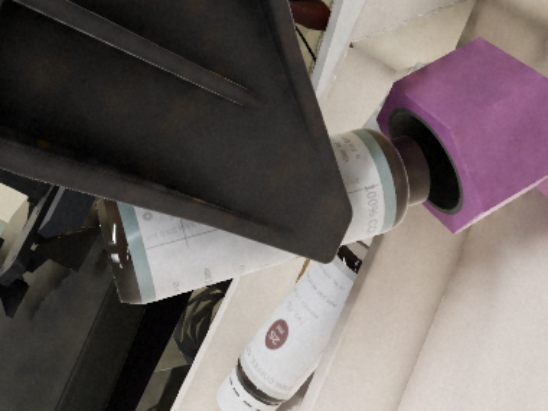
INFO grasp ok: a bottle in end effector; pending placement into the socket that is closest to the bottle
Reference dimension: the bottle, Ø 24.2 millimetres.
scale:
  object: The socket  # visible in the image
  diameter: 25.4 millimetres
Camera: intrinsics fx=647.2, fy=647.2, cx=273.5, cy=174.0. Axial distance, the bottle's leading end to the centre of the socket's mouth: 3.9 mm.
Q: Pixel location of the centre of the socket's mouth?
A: (423, 161)

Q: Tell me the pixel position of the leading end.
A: (411, 169)

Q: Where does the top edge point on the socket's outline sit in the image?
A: (396, 115)

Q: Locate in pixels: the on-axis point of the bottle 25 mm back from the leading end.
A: (311, 196)

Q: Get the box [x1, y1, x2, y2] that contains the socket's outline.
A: [391, 112, 459, 209]

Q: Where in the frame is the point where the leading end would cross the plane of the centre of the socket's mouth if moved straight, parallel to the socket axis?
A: (425, 161)

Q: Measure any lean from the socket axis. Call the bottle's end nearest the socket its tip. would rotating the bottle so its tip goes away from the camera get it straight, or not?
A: no

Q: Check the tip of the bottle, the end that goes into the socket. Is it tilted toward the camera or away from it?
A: Away from it

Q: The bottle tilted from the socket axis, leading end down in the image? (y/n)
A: yes

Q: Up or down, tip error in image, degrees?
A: Down 13°

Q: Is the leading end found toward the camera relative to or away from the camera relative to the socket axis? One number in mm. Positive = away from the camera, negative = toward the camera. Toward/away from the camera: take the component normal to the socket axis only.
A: -0.8
